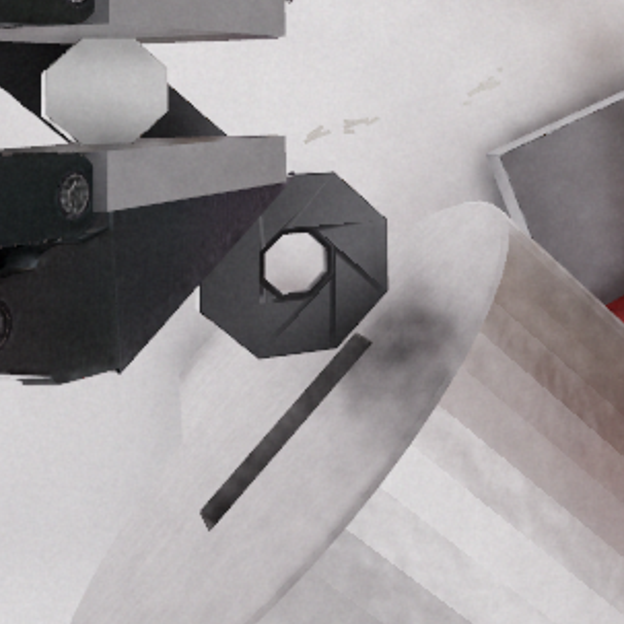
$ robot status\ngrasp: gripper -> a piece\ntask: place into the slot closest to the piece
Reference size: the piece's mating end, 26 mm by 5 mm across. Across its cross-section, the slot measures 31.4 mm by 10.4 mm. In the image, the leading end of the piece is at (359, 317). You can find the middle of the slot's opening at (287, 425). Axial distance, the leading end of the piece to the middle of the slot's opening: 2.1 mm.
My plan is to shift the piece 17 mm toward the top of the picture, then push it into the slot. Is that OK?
Not yet. That move goes the wrong way. Shift the piece 17 mm toward the bottom of the picture. Then slide it straight in.
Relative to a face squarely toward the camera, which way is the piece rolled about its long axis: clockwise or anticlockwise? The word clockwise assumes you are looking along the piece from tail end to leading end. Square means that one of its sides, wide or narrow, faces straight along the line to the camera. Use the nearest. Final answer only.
Anticlockwise
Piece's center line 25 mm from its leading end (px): (231, 208)
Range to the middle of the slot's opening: 19.8 cm
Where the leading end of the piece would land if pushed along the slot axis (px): (369, 325)
